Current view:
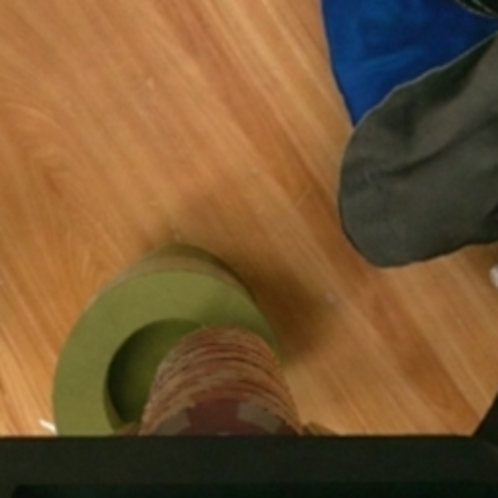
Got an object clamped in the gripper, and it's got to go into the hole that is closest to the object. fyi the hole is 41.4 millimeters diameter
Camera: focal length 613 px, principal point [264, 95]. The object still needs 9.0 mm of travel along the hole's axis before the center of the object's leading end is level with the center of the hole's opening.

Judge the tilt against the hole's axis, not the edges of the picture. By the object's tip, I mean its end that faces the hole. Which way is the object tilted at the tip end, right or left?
Right
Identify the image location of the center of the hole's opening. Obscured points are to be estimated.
[171, 387]
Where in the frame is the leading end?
[219, 393]
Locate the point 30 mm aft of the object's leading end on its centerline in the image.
[220, 433]
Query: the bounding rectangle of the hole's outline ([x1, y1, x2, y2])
[102, 317, 236, 459]
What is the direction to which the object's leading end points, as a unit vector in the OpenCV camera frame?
[-0.08, 0.15, 0.99]
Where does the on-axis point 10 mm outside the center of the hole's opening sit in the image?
[171, 398]
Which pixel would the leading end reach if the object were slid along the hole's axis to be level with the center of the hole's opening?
[217, 383]
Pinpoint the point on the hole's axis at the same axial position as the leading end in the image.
[171, 397]
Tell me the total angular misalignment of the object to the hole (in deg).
4°
